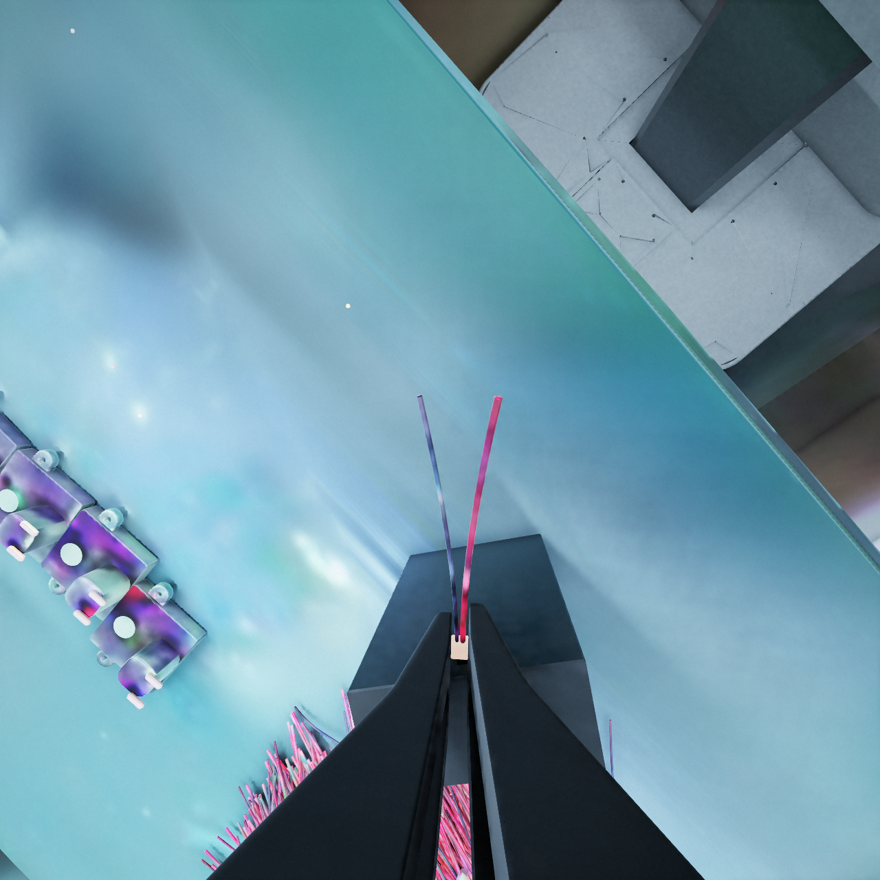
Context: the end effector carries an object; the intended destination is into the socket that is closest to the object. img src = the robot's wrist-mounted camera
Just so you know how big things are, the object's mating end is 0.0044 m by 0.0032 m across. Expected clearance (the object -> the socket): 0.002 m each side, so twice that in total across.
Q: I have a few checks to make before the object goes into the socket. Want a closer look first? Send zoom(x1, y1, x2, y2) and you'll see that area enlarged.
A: zoom(360, 510, 550, 700)
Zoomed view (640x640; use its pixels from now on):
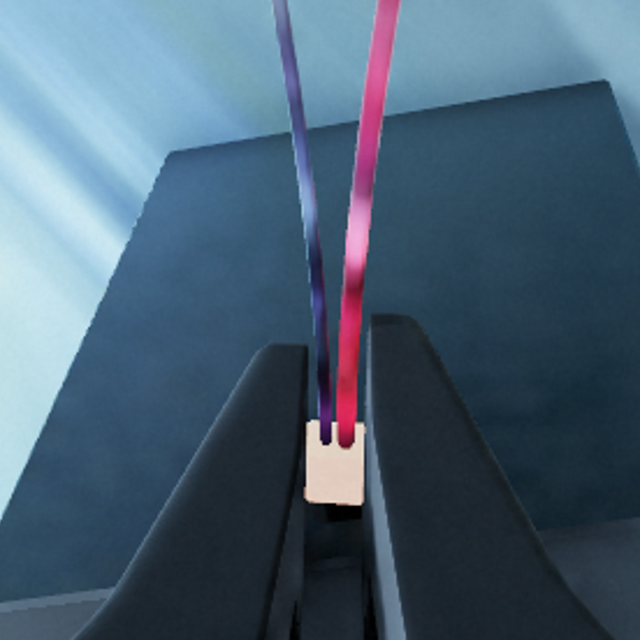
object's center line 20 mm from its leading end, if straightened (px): [279, 216]

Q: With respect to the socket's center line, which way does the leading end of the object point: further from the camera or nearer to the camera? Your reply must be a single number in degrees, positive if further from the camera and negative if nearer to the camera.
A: 33

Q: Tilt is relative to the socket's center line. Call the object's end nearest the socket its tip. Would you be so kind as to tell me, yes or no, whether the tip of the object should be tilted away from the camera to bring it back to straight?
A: No
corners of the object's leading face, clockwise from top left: [306, 461], [367, 465], [366, 508], [303, 503]
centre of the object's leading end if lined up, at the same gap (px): [370, 474]
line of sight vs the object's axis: 28 degrees
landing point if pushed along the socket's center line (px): [338, 498]
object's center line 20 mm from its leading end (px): [338, 321]
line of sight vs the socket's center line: 60 degrees

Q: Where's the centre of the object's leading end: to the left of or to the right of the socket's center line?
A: left

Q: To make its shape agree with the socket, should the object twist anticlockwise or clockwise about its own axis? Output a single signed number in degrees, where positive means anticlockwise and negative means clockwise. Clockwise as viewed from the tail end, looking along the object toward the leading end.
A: 3

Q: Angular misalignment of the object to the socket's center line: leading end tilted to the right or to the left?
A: left

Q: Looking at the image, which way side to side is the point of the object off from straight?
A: Left
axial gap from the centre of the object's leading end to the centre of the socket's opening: 0.0010 m
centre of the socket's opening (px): [373, 488]
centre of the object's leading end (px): [336, 484]
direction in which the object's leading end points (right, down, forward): [0.02, 0.79, 0.61]
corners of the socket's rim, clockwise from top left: [319, 469], [431, 453], [431, 509], [312, 525]
